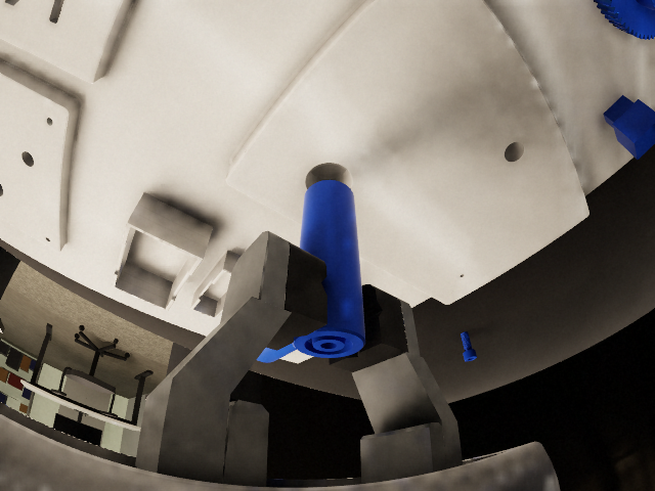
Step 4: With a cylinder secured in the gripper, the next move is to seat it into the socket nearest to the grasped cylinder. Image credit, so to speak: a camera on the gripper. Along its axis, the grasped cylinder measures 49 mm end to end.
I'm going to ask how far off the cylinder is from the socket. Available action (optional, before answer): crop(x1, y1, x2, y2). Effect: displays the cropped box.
crop(160, 120, 460, 420)
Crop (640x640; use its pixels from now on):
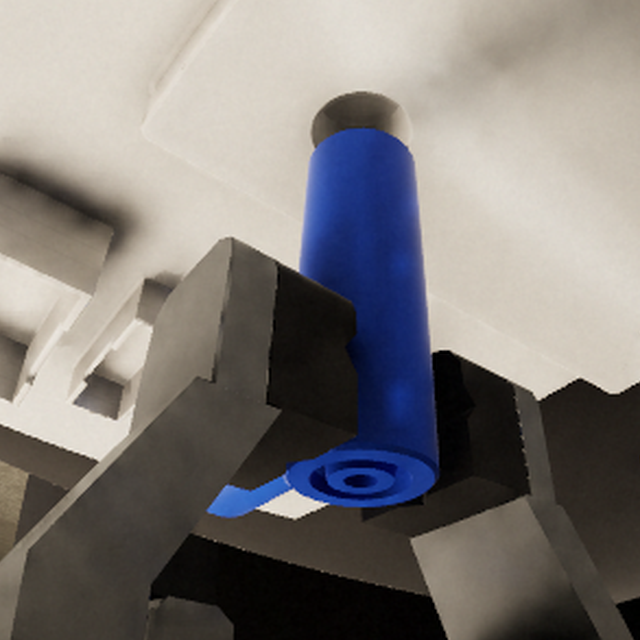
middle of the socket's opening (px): (361, 133)
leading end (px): (361, 169)
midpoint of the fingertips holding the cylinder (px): (358, 337)
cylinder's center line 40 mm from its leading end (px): (361, 404)
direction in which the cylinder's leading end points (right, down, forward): [0.01, -0.74, 0.67]
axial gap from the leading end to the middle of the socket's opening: 13.9 mm
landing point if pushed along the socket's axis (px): (359, 116)

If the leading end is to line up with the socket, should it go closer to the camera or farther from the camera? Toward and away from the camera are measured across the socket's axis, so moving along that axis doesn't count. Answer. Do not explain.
farther

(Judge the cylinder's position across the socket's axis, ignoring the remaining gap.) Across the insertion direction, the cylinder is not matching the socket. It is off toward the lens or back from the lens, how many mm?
Toward the lens, 3.5 mm.

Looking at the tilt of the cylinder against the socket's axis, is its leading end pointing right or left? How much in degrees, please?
right, 2°

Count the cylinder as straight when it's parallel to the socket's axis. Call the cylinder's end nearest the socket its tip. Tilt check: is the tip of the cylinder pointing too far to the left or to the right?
right
